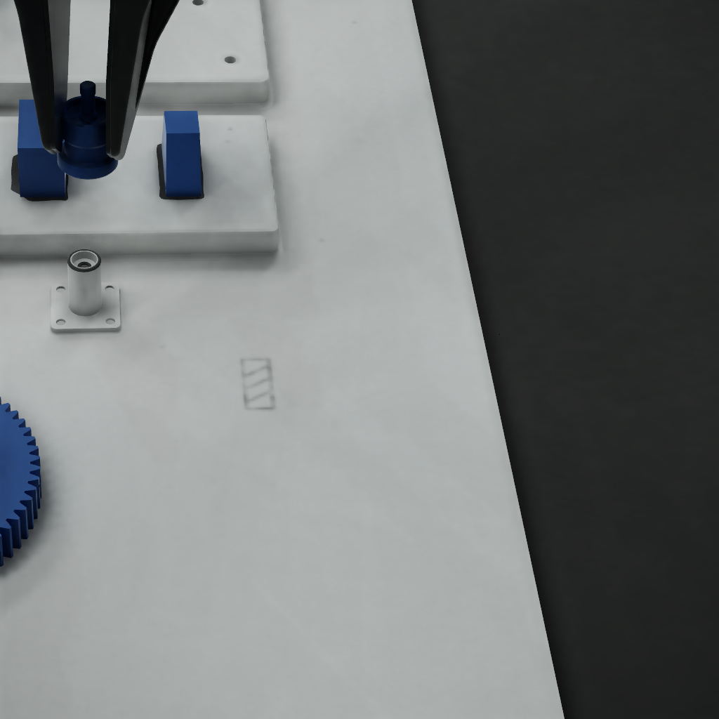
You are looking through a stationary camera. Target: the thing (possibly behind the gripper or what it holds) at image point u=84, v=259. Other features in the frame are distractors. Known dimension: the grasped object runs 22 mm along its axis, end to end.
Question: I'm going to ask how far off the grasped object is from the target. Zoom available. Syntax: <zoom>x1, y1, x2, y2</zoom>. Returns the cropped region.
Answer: <zoom>0, 40, 320, 360</zoom>
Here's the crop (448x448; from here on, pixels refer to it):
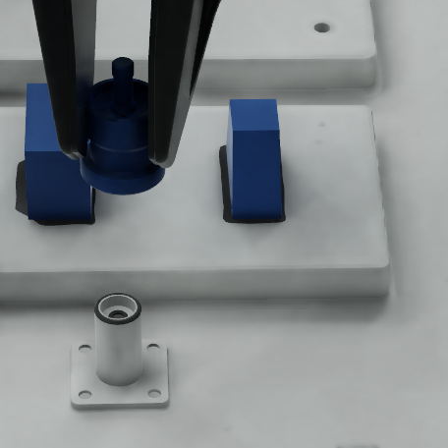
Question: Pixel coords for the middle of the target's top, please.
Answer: [117, 306]
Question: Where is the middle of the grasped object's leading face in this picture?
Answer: [123, 172]
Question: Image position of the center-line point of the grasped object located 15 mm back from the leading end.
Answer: [122, 97]
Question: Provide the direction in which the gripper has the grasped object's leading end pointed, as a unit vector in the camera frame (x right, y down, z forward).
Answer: [-0.08, 0.76, 0.64]
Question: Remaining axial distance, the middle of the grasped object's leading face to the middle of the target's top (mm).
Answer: 33.6 mm
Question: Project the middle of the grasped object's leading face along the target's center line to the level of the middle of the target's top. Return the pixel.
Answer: [126, 321]
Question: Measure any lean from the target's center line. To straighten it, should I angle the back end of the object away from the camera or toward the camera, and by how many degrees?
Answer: Toward the camera, 3 degrees
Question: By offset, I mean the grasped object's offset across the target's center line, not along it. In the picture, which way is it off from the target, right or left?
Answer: right
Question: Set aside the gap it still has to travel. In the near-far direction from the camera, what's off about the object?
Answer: It's too near the camera.
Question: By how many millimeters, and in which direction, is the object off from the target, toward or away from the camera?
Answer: 4.0 mm toward the camera
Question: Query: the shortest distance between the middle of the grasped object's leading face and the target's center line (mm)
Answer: 4.2 mm
